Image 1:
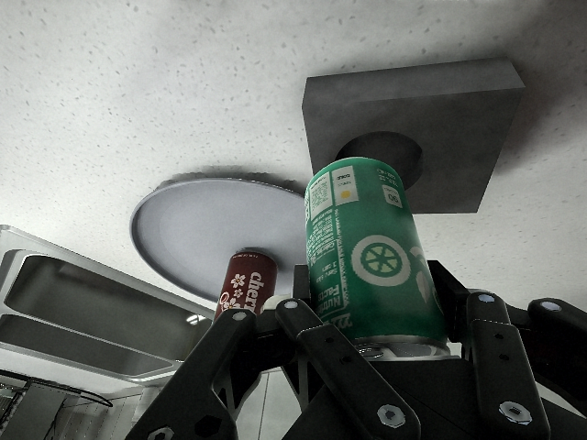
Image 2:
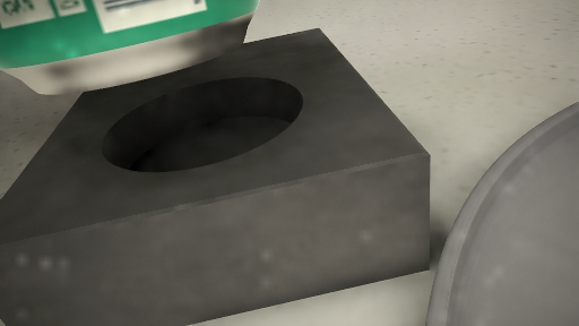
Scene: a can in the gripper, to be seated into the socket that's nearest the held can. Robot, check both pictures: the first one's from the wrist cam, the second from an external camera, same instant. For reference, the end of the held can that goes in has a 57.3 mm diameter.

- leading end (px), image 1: (351, 186)
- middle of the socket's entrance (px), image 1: (378, 168)
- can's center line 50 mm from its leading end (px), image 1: (362, 253)
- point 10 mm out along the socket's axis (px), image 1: (378, 178)
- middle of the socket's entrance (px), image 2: (203, 116)
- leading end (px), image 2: (145, 63)
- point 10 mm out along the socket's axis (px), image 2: (194, 83)
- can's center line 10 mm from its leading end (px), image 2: (130, 18)
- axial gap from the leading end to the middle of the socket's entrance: 22.5 mm
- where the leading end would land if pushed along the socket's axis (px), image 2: (175, 148)
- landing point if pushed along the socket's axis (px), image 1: (351, 161)
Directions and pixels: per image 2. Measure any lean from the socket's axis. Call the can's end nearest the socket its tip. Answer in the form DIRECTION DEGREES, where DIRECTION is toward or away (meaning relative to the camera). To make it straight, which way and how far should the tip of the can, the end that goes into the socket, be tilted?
away 7
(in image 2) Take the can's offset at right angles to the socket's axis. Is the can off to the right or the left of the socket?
It's off to the left.
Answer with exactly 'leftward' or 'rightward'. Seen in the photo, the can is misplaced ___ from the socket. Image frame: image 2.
leftward
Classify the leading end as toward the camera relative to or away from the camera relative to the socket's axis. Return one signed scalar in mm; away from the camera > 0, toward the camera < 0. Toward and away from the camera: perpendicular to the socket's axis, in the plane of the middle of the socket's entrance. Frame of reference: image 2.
-15.3
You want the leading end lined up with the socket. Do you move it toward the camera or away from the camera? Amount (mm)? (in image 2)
away, 15.3 mm
